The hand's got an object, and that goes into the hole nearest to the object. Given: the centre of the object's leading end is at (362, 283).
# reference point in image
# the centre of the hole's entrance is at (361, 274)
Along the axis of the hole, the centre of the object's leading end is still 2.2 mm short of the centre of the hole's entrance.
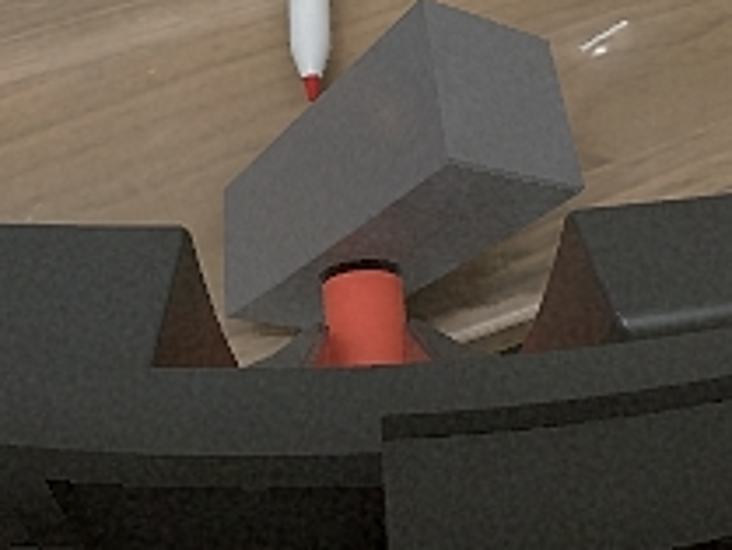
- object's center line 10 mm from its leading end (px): (366, 332)
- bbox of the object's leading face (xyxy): [323, 269, 401, 296]
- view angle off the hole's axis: 70°
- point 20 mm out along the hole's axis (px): (371, 372)
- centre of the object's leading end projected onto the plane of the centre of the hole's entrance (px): (361, 273)
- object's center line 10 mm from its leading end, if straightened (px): (367, 332)
